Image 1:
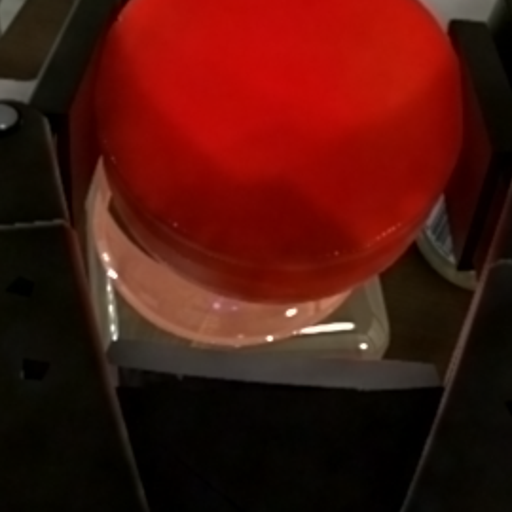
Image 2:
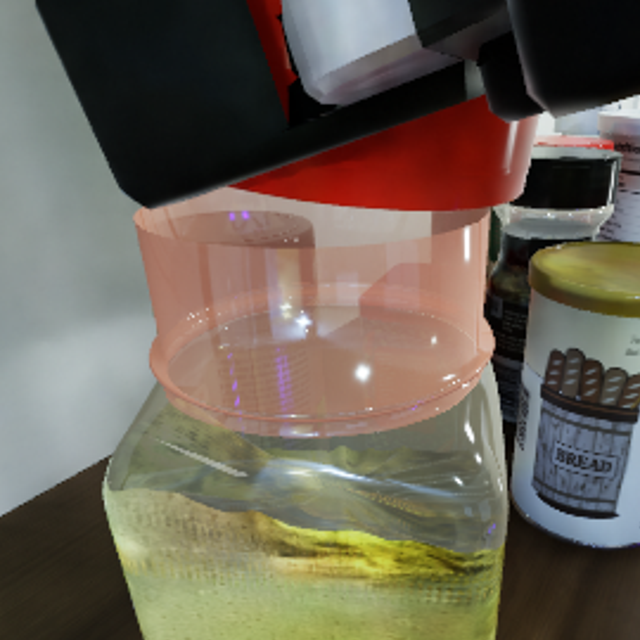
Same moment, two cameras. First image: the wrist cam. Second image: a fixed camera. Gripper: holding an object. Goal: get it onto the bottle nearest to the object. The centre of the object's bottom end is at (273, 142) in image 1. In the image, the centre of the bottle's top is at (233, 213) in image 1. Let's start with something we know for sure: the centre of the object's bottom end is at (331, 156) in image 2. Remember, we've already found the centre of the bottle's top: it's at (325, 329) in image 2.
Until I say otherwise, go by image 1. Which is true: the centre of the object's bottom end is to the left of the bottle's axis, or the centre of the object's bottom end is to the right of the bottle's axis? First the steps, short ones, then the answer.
Lower end at (273, 142), bottle at (233, 213)
Gap along the axis ≈ 24.4 mm
Pushed straight on, it lands at (262, 218)
Its miss has a component of 28.7 px to the right
Scale that way ≈ 5.41 px/mm
Offset = 28.7 / 5.41 = 5.3 mm
Final answer: Right
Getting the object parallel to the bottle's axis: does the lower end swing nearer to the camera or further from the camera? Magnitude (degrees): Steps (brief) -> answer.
If it were straight, the object would be seen about 36° from end-on
It's seen about 27° from end-on
Its rear end leans 36 - 27 = 9° nearer to the camera, so its lower end points further from the camera
Final answer: Nearer, 9 deg
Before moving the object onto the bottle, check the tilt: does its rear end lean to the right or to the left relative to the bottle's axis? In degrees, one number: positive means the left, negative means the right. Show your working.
Lower end at (273, 142)
20 mm back along its center line: (284, 80)
If it were straight, that would be at (286, 63)
The difference has a component of 0.1 px to the left
At about 6.95 px/mm, that's 0.1 / 6.95 = 0.0 mm
Its rear end leans asin(0.0 / 20) = 0° that way
Final answer: 0
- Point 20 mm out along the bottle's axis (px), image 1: (239, 153)
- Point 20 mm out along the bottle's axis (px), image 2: (316, 194)
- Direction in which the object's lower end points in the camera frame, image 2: [-0.14, 0.84, 0.52]
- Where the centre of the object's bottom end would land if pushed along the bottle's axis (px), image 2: (340, 317)
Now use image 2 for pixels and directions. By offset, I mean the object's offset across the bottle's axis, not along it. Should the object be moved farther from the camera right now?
No
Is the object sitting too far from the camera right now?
Yes
